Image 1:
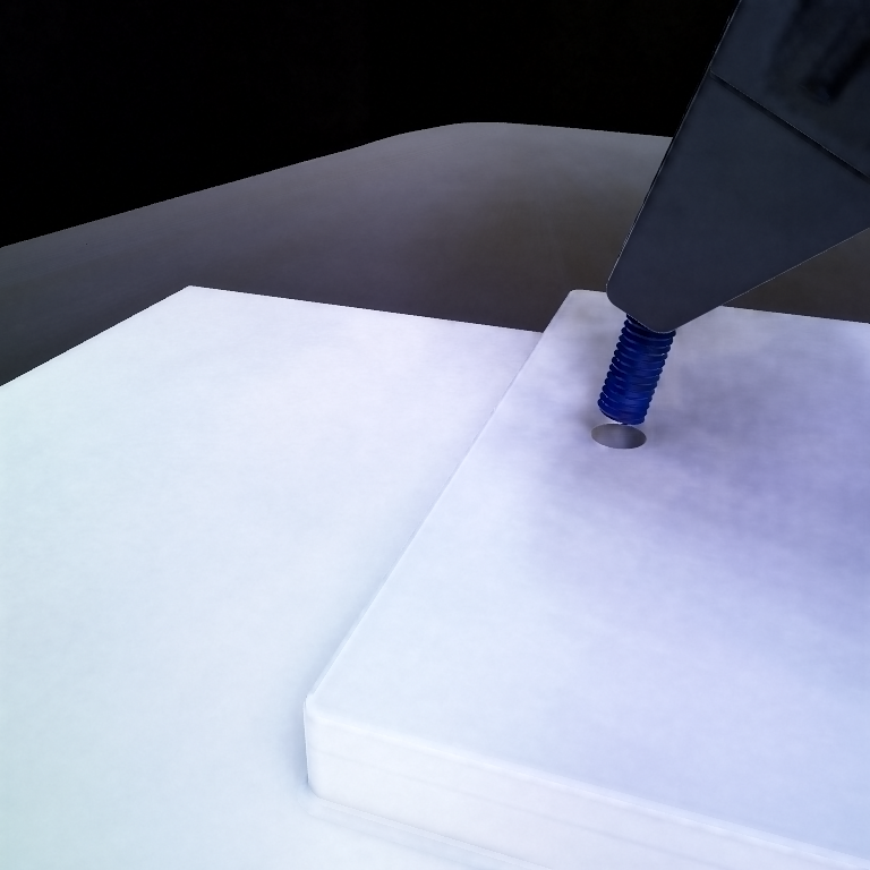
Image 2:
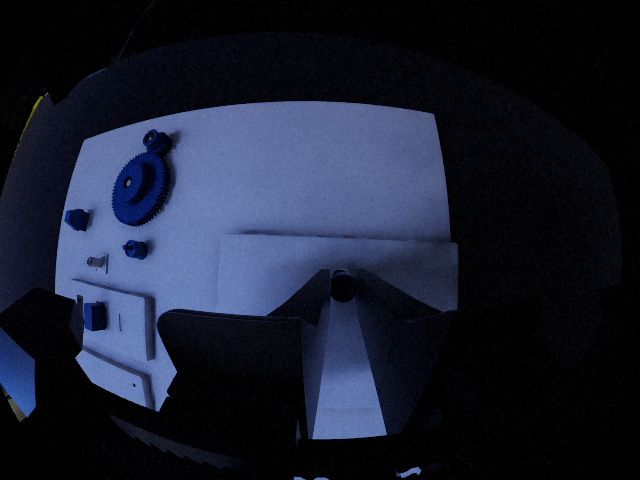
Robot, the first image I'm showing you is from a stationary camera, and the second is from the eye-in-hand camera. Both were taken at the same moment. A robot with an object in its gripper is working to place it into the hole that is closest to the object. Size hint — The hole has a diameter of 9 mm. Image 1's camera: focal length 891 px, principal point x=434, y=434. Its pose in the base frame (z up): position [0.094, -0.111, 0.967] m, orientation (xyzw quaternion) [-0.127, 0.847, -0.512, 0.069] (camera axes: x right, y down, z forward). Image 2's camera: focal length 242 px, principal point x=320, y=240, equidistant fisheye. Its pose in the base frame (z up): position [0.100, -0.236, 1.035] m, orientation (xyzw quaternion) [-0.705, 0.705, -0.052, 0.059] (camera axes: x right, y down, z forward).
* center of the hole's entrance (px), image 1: x=618, y=435
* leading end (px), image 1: x=620, y=412
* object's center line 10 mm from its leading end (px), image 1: x=639, y=357
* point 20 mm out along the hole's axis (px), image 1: x=632, y=323
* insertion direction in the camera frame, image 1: [-0.01, 0.88, 0.47]
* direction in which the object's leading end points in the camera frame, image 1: [-0.19, 0.84, 0.50]
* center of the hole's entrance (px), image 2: x=343, y=277
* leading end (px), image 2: x=338, y=277
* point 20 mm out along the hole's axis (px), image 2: x=346, y=276
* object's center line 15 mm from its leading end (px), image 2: x=341, y=282
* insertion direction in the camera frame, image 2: [0.01, 0.16, 0.99]
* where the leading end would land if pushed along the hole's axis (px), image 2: x=338, y=277
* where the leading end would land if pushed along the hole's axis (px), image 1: x=616, y=443
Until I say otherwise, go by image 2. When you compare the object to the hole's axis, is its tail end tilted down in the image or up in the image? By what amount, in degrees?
11 deg down
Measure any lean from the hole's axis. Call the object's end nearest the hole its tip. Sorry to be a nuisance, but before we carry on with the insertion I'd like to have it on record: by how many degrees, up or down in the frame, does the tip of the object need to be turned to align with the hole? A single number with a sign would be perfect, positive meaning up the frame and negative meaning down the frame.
-11°
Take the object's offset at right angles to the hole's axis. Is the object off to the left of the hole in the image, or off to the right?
It's off to the left.
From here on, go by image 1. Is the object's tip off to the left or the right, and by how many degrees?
The left, 11°
